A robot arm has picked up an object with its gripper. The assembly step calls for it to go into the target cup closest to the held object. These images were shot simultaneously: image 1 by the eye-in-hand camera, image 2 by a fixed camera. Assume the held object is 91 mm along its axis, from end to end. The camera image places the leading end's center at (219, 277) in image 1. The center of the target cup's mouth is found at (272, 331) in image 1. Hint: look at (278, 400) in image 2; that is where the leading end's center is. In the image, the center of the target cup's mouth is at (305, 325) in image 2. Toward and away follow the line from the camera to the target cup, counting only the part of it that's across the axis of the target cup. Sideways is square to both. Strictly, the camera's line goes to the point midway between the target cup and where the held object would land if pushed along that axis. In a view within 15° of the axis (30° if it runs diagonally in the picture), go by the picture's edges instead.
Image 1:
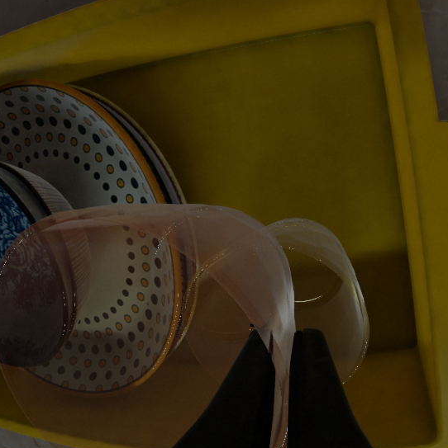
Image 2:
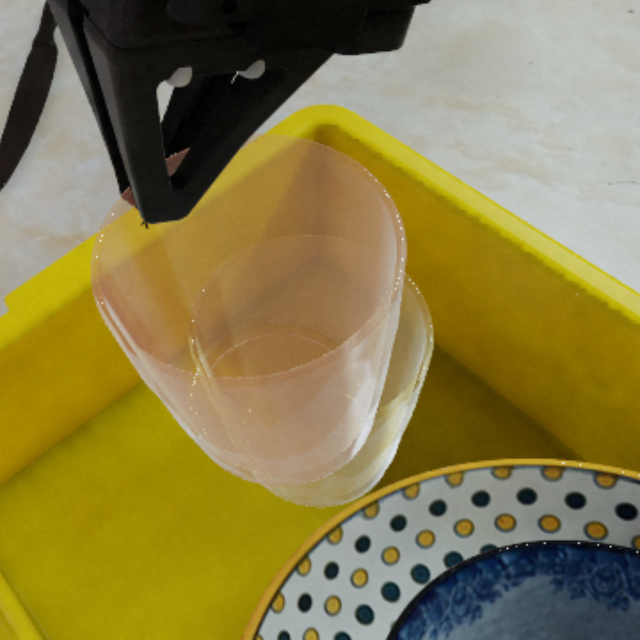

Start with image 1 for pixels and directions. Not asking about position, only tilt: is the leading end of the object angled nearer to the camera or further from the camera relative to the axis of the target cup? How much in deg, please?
3° further
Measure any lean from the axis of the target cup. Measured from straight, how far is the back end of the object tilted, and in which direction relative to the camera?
3°, toward the camera
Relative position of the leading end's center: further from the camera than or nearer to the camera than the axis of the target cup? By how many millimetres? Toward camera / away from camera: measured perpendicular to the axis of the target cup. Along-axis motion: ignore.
12.0 mm nearer
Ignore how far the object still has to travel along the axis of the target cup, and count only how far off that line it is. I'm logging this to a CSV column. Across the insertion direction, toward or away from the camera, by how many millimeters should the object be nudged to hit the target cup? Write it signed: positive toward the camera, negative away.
-12.0
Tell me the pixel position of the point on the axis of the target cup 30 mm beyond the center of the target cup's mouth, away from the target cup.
(258, 367)
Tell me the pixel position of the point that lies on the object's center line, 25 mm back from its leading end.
(200, 296)
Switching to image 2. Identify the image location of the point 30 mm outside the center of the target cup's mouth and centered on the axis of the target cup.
(302, 277)
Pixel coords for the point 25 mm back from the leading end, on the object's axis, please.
(268, 364)
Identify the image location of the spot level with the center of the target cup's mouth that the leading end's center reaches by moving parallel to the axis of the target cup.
(278, 404)
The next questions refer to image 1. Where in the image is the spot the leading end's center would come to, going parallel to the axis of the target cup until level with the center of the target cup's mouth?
(221, 275)
